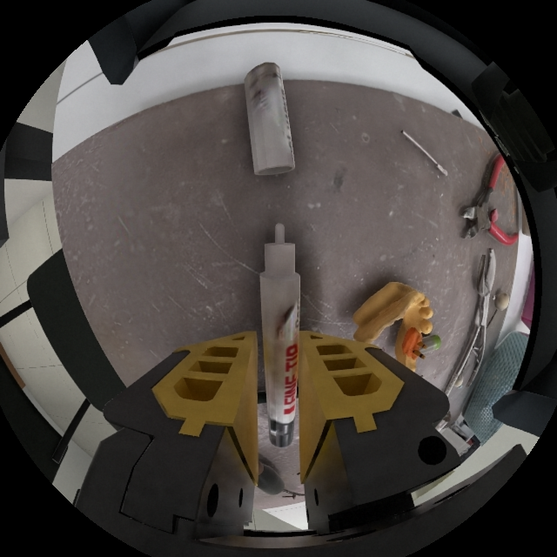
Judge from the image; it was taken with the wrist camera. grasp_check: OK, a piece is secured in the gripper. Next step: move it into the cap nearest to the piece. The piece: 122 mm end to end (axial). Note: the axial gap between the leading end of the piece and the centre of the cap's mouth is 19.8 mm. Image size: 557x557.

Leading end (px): (279, 223)
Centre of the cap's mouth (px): (274, 170)
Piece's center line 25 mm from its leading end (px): (280, 290)
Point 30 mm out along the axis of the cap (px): (283, 249)
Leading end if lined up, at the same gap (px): (280, 222)
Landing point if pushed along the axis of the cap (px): (273, 169)
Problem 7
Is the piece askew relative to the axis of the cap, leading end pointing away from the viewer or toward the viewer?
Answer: Away
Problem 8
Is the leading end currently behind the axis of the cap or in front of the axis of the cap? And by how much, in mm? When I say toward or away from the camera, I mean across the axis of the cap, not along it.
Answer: 2.9 mm in front
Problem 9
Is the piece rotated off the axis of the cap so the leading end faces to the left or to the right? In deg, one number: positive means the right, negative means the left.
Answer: 5
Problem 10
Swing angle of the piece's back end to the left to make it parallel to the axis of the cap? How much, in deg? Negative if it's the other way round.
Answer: -5
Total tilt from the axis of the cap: 7 degrees
